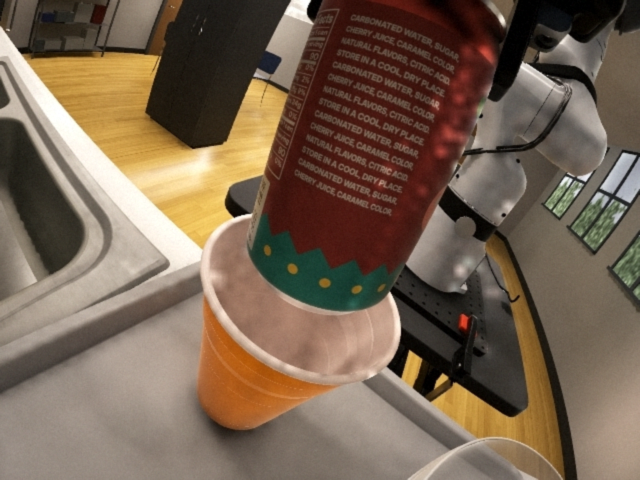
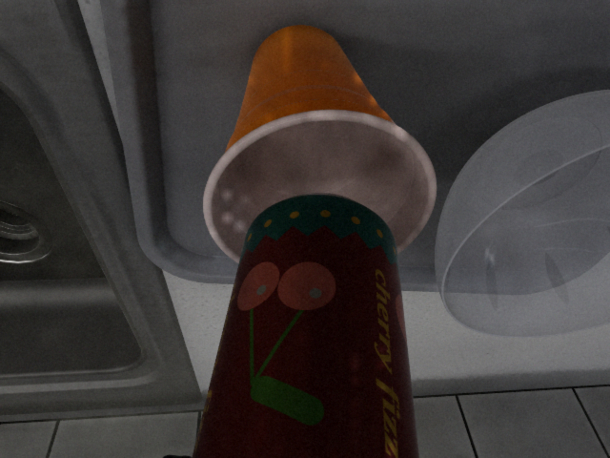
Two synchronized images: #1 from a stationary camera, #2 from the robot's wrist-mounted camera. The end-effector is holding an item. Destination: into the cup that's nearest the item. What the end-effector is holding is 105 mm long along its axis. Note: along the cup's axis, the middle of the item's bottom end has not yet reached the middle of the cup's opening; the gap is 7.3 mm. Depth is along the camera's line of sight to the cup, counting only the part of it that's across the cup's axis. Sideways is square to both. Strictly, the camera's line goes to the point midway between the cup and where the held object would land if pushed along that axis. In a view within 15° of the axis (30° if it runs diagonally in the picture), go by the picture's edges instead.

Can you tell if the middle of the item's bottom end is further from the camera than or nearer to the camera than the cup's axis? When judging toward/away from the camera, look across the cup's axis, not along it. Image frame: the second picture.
further
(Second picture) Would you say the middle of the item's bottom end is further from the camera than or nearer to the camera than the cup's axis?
further
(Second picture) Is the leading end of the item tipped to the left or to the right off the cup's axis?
right
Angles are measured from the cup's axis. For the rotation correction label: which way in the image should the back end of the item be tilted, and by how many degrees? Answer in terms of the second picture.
Right, 9°
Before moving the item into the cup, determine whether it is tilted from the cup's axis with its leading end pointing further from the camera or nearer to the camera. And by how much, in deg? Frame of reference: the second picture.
3 degrees further
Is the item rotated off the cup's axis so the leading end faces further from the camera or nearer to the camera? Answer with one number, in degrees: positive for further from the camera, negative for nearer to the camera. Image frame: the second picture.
3
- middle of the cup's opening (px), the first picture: [311, 281]
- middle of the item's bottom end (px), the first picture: [314, 273]
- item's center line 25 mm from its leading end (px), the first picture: [336, 217]
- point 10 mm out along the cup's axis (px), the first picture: [322, 264]
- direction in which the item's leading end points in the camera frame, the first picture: [-0.33, 0.83, 0.46]
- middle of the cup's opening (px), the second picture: [321, 215]
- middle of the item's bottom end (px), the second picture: [320, 236]
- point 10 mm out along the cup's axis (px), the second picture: [324, 233]
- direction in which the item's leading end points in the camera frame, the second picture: [0.08, -0.71, 0.70]
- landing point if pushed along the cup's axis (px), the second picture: [318, 222]
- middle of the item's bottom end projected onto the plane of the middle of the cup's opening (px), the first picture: [306, 285]
